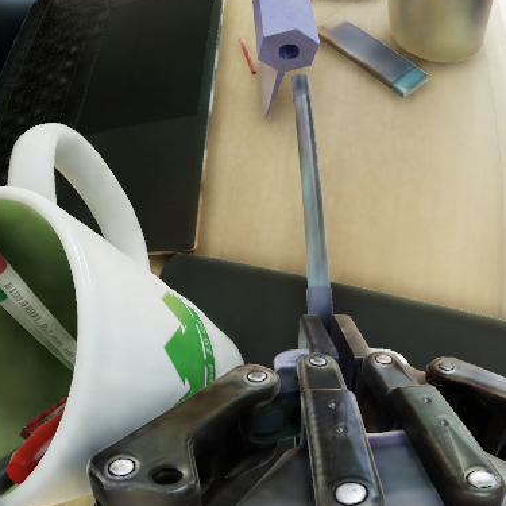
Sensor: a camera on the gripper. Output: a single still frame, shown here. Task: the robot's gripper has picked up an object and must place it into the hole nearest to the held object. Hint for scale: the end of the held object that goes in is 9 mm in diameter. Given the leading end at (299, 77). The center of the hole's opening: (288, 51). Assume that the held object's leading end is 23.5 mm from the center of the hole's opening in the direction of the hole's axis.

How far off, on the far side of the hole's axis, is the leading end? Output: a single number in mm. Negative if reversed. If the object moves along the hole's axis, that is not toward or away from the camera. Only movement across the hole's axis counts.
-2.9
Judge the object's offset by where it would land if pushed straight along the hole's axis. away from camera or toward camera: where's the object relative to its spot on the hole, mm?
toward camera, 2.9 mm
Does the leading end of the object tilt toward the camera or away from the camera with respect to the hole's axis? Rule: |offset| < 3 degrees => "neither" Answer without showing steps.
neither
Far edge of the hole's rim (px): (289, 59)
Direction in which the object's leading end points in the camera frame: [-0.01, -0.98, 0.22]
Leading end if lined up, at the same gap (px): (293, 82)
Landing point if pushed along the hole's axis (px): (294, 47)
